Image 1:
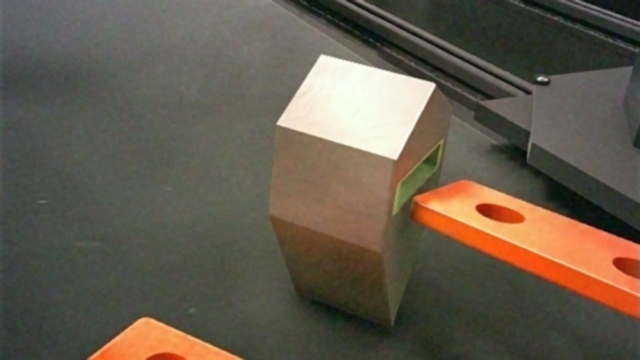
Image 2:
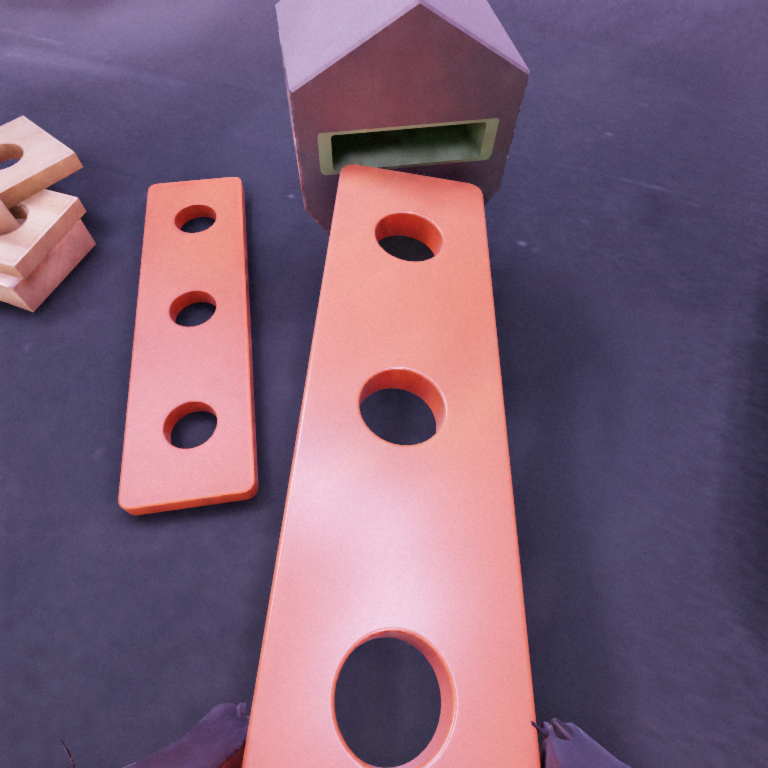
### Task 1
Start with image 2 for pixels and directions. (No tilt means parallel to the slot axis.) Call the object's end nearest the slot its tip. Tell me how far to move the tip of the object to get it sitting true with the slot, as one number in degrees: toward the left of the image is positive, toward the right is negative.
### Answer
12°

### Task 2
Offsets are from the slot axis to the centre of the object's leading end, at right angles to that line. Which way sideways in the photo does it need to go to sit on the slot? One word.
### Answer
right

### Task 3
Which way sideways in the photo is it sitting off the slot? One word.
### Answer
left

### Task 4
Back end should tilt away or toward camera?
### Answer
away

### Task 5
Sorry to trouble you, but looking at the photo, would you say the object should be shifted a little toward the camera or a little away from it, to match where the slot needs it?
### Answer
toward

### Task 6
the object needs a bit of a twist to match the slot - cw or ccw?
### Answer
ccw

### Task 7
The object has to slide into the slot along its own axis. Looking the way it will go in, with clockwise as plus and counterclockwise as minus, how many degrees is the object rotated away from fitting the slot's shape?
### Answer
+7°
